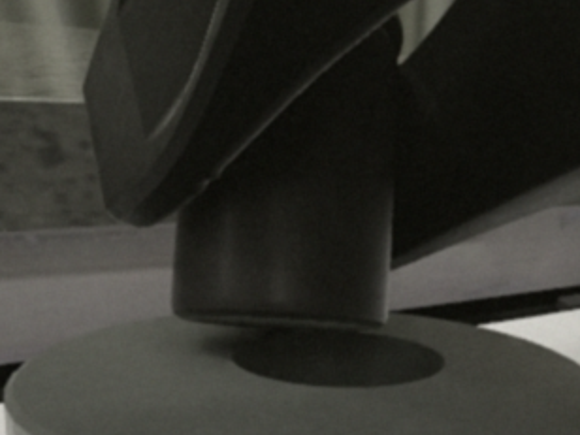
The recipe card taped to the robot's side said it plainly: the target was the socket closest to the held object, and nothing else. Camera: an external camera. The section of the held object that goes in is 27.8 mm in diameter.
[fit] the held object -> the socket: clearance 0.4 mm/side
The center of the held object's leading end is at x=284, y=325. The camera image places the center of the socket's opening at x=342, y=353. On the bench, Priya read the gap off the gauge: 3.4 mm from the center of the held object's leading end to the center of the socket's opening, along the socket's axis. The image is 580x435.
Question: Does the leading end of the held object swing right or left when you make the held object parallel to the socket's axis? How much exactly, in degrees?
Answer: Right, 1°
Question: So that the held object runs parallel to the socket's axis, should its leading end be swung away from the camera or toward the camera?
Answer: Away
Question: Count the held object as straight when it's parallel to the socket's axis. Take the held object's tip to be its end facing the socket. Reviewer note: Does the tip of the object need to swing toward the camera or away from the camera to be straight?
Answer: The tip needs to swing 16° away from the camera.
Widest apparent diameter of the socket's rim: 213 px
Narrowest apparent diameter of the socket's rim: 56 px
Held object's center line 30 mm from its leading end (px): x=297, y=112
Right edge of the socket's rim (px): x=442, y=356
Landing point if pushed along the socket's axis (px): x=283, y=349
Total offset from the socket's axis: 8.0 mm
